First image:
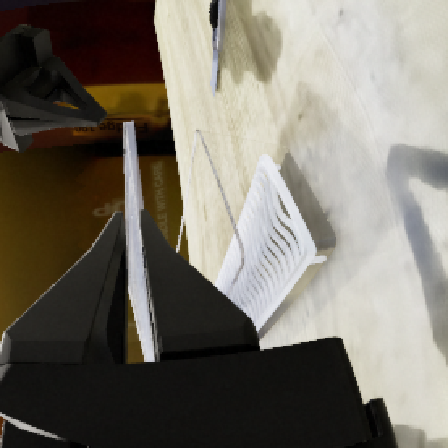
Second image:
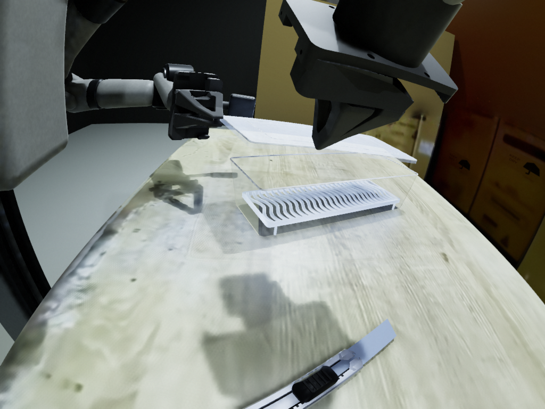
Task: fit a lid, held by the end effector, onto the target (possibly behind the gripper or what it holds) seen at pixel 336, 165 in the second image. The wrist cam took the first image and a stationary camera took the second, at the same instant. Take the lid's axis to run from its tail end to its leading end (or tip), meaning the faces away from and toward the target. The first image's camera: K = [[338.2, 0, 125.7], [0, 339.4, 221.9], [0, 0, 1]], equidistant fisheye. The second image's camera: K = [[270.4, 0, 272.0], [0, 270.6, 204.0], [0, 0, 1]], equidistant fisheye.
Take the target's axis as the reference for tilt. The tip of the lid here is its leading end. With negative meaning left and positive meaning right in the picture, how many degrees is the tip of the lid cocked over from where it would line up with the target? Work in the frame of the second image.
-6.2°
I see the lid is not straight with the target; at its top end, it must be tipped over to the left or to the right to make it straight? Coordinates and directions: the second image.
It must be tipped to the left.
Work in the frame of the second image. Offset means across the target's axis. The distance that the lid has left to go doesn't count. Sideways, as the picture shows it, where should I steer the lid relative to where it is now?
Further right
